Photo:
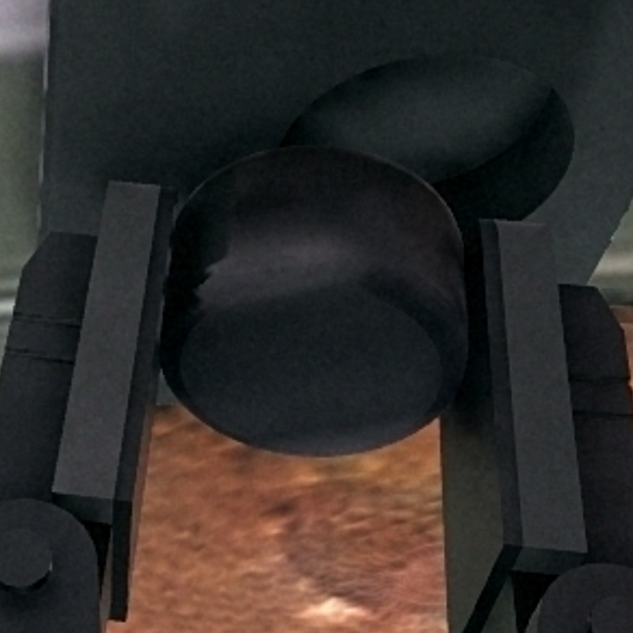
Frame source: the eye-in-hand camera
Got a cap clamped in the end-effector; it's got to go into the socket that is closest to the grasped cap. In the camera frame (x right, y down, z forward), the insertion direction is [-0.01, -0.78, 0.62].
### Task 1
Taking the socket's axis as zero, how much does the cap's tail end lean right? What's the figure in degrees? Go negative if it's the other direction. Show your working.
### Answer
Leading end at [315, 243]
10 mm back along its center line: [311, 315]
If it were straight, that would be at [325, 320]
The difference has a component of 12.0 px left
At about 10.14 px/mm, that's 12.0 / 10.14 = 1.2 mm
Its tail end leans asin(1.2 / 10) = 7° that way, so its leading end points right
So: -7
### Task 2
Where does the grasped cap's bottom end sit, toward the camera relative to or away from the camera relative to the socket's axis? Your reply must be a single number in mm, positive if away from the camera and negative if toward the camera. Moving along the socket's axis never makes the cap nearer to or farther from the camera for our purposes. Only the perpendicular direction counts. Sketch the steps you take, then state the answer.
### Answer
Leading end at [315, 243], socket at [422, 164]
Gap along the axis ≈ 7.3 mm
Pushed straight in, it lands at [308, 191]
Its miss has a component of 7.3 px away from the camera
Scale that way ≈ 6.26 px/mm
Offset = 7.3 / 6.26 = 1.2 mm
So: 1.2
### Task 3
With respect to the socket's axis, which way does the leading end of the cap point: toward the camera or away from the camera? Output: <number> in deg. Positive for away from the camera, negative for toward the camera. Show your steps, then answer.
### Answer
Leading end at [315, 243]
10 mm back along its center line: [311, 315]
If it were straight, that would be at [325, 320]
The difference has a component of 6.3 px toward the camera
At about 5.99 px/mm, that's 6.3 / 5.99 = 1.1 mm
Its tail end leans asin(1.1 / 10) = 6° that way, so its leading end points away from the camera
So: 6
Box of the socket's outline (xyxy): [274, 53, 574, 258]
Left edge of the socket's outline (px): [274, 189]
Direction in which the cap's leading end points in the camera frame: [0.13, -0.73, 0.67]
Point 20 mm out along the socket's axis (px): [452, 316]
